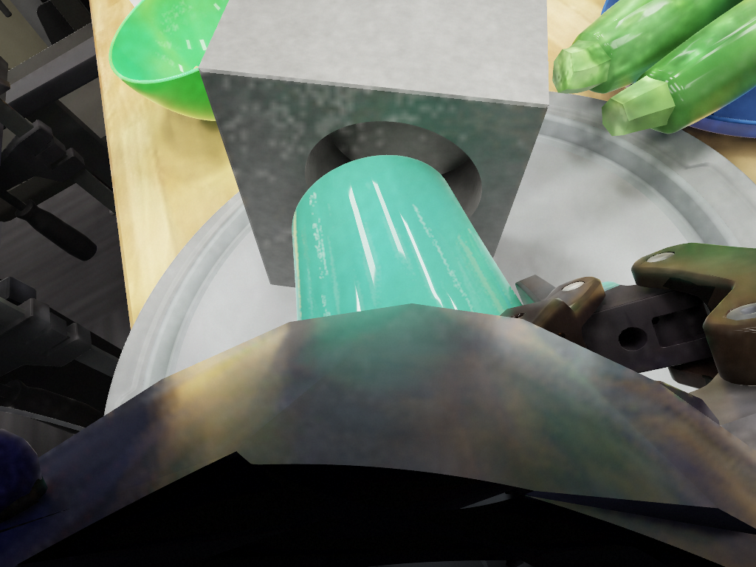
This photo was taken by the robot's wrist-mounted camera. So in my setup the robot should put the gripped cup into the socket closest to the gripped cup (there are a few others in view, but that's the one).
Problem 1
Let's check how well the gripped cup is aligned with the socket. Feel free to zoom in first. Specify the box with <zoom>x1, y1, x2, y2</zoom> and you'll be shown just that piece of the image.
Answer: <zoom>170, 0, 580, 410</zoom>
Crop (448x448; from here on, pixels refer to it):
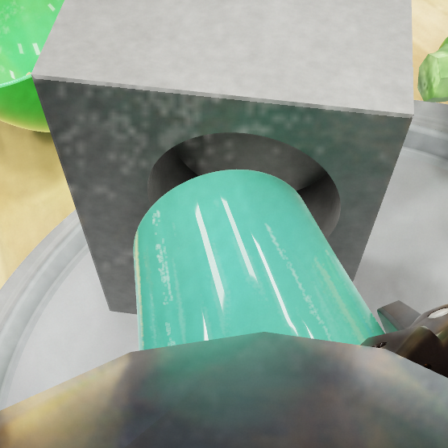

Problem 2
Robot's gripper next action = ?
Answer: Tilt the gripped cup's tail end 20° left and 8° farther from the camera, pivoting on its leading end. Move the gripped cup 6.0 mm right and 1.4 mm closer to the camera. Then slide it straight in.

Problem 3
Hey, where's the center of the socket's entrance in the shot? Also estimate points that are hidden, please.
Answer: [242, 206]

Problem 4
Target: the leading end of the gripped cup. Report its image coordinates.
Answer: [220, 230]

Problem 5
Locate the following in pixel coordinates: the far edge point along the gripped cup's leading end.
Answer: [215, 282]

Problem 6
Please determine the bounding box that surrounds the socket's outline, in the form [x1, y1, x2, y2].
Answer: [147, 132, 340, 262]

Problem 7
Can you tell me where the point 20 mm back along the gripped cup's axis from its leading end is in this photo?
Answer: [233, 277]

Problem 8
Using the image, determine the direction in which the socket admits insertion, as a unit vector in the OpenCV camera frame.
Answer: [0.14, -0.86, 0.49]

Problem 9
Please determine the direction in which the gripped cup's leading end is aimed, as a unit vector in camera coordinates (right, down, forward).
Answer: [-0.22, -0.80, 0.56]

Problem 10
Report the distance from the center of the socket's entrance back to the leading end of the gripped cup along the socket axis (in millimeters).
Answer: 10.7

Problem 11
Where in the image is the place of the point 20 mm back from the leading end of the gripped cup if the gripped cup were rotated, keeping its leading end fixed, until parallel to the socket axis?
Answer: [210, 281]

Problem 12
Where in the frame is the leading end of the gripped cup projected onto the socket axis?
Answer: [238, 231]

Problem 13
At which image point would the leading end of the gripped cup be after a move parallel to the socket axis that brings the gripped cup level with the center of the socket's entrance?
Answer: [224, 205]
